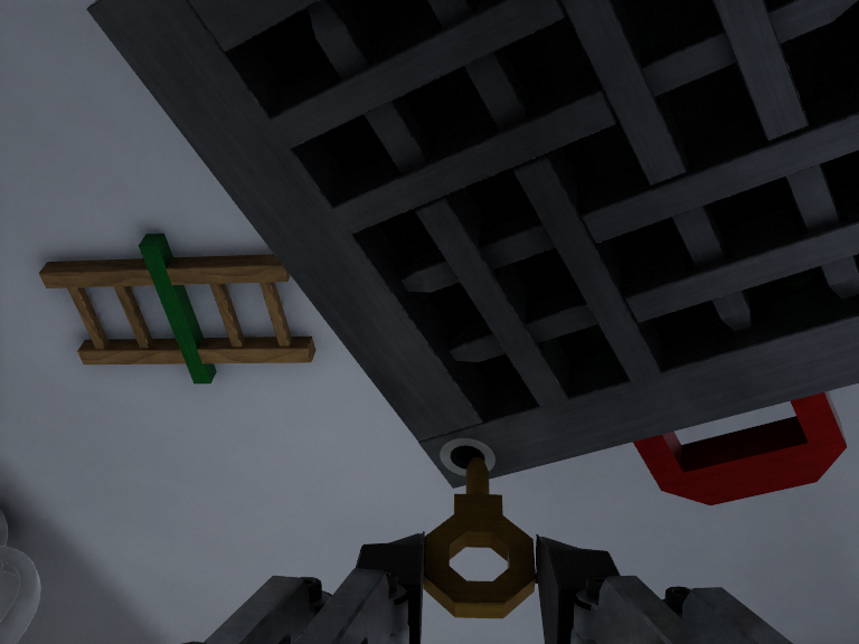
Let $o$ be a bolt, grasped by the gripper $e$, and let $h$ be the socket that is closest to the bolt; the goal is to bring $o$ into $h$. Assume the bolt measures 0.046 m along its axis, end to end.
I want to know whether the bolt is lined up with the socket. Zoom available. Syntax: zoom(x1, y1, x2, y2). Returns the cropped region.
zoom(390, 400, 570, 580)
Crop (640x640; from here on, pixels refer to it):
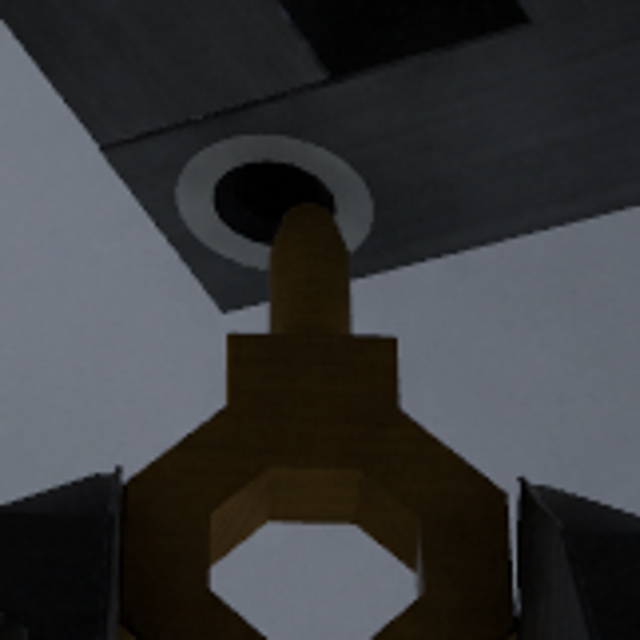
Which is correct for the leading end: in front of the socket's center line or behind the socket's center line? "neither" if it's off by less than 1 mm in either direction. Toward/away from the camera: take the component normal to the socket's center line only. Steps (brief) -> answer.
Leading end at (308, 217), socket at (274, 203)
Gap along the axis ≈ 3.4 mm
Pushed straight in, it lands at (313, 183)
Its miss has a component of 26.3 px toward the viewer
Scale that way ≈ 9.0 px/mm
Offset = 26.3 / 9.0 = 2.9 mm
Answer: in front
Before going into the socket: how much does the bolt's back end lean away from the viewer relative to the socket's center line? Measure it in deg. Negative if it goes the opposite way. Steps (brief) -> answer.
If it were straight, the bolt would be seen about 48° from end-on
It's seen about 48° from end-on
Its back end leans 48 - 48 = 0°
Answer: 0
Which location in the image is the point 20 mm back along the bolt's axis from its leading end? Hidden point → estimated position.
(311, 431)
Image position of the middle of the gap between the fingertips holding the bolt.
(311, 501)
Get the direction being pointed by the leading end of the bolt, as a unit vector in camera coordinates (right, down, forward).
[0.03, -0.63, 0.77]
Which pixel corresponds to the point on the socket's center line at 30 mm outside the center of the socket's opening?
(223, 526)
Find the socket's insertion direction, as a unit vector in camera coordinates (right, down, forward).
[0.15, -0.63, 0.76]
